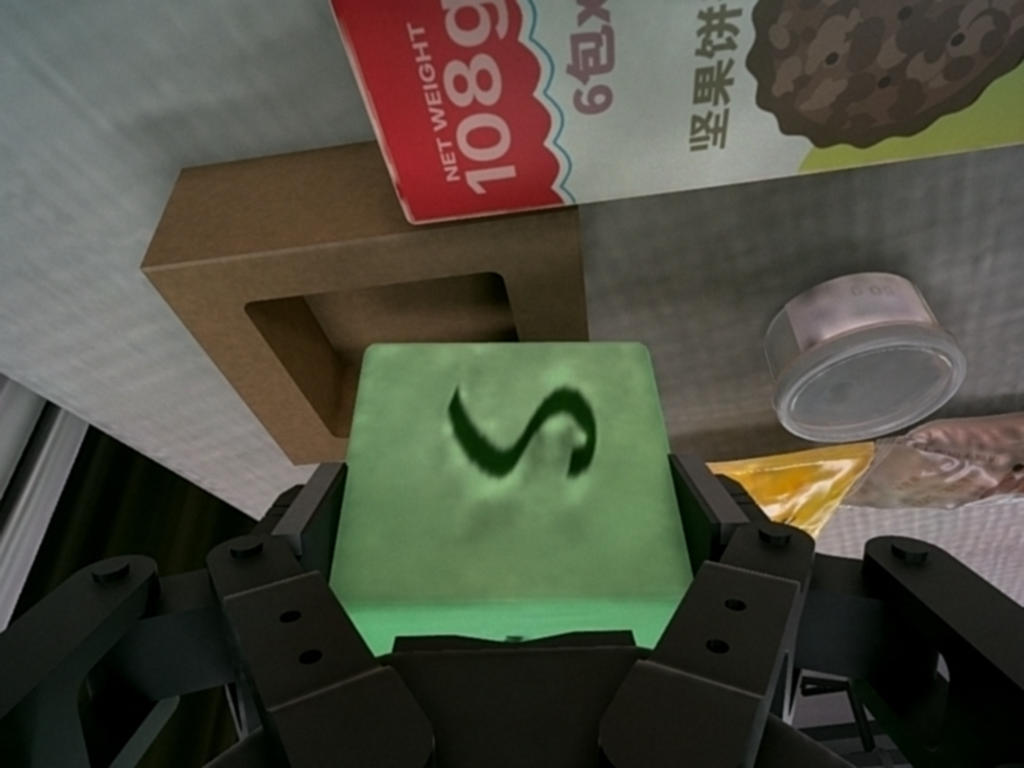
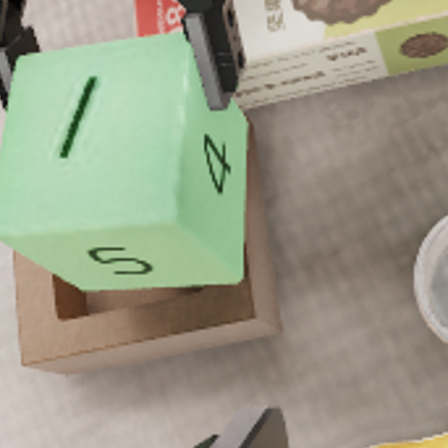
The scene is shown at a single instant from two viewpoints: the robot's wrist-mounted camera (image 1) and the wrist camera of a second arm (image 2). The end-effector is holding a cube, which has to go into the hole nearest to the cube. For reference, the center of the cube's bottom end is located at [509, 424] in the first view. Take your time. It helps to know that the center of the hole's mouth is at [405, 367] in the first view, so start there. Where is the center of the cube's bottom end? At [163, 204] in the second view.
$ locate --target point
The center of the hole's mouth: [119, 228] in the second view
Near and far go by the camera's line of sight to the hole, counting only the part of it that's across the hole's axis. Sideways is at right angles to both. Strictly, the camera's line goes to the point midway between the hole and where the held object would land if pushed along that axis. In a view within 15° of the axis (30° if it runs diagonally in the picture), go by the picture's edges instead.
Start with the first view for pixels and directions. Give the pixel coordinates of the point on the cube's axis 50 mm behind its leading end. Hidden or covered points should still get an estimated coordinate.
[513, 589]
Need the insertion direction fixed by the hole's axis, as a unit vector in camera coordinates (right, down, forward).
[-0.03, -0.80, 0.60]
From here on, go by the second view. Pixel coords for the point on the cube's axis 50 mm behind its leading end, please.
[109, 153]
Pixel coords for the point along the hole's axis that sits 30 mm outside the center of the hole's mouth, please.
[87, 209]
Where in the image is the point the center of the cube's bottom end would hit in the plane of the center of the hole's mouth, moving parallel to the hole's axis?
[184, 219]
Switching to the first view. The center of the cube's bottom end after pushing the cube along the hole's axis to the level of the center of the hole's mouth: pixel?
[507, 362]
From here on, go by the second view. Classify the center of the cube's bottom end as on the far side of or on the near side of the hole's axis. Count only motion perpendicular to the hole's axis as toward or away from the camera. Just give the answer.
Near side
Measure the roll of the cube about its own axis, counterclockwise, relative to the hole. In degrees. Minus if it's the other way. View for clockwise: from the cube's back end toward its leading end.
-9
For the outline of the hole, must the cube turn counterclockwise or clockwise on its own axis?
Counterclockwise
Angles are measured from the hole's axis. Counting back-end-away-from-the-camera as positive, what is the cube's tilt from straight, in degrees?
3 degrees
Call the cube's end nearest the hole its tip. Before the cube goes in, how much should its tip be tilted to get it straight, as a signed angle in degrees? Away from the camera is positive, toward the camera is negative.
+3°
